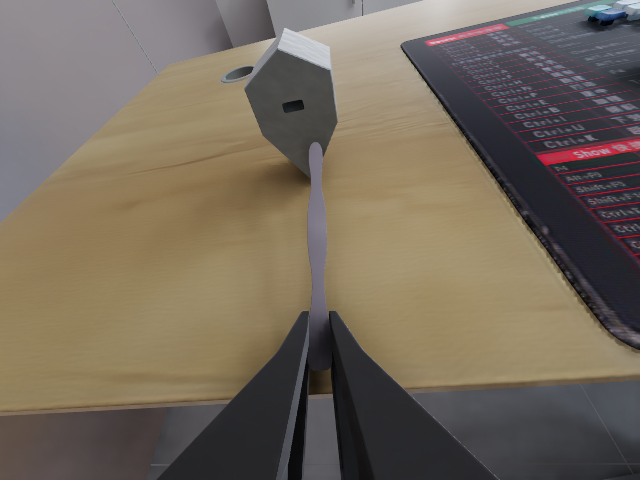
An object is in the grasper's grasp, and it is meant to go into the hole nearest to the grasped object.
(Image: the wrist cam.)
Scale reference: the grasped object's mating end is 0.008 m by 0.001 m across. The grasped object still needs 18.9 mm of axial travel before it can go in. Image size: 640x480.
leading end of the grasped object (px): (315, 142)
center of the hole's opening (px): (293, 106)
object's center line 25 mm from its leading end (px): (315, 175)
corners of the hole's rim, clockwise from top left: (281, 103), (302, 99), (304, 109), (284, 113)
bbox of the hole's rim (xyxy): [281, 99, 304, 113]
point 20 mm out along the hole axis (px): (290, 123)
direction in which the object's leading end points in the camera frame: [-0.02, -0.90, 0.44]
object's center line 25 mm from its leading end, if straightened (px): (314, 168)
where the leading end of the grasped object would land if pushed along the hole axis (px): (315, 126)
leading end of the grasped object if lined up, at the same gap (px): (290, 122)
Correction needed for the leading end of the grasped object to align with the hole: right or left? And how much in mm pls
left, 15.0 mm
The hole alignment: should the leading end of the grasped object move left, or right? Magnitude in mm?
left, 15.0 mm
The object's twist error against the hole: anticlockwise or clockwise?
The twist error is clockwise.
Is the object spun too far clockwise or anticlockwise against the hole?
clockwise
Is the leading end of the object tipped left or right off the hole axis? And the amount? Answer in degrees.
left, 3.2°
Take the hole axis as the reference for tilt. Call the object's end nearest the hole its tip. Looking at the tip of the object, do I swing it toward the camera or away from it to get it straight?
Away
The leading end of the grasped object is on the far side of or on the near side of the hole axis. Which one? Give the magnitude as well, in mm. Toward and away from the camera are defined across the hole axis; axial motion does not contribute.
far side, 10.2 mm
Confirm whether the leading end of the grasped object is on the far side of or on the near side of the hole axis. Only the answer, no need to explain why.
far side
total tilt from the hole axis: 11.5°
